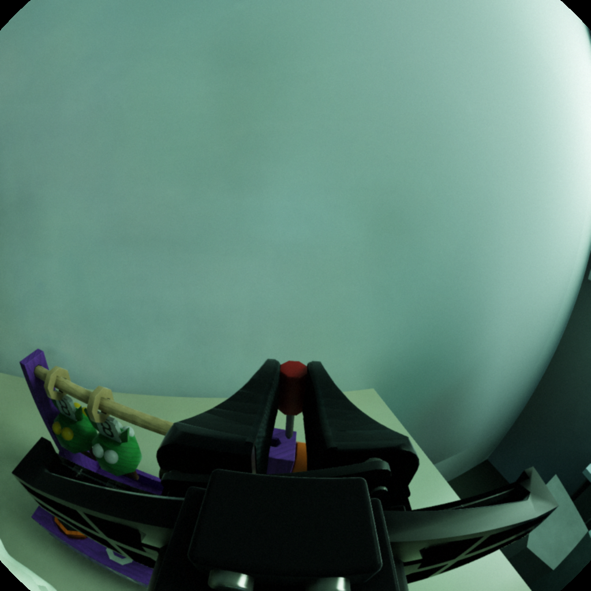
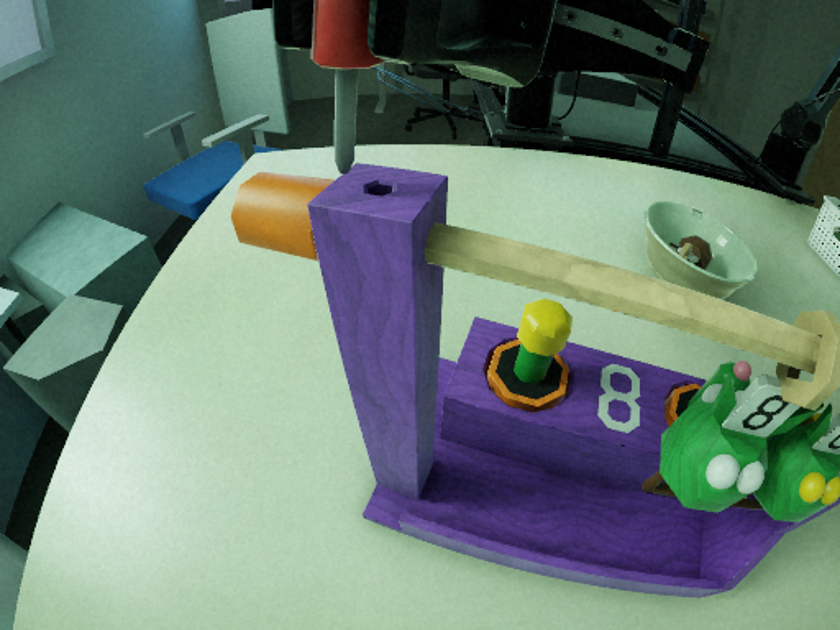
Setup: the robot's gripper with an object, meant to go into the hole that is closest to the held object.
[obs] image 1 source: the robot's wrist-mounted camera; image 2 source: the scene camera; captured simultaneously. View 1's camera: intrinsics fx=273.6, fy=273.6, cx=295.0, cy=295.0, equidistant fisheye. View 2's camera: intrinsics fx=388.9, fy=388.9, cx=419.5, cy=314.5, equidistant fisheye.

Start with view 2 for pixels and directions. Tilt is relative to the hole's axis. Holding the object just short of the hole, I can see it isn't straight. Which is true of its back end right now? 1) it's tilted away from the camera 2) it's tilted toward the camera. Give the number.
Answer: 2
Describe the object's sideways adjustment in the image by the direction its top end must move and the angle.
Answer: Left, 7°
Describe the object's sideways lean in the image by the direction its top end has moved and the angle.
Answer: Right, 7°
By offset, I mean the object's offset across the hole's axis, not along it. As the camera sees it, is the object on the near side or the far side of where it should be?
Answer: the far side
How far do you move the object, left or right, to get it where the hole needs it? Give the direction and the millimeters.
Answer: 7.5 mm right
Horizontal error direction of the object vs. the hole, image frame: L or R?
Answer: L
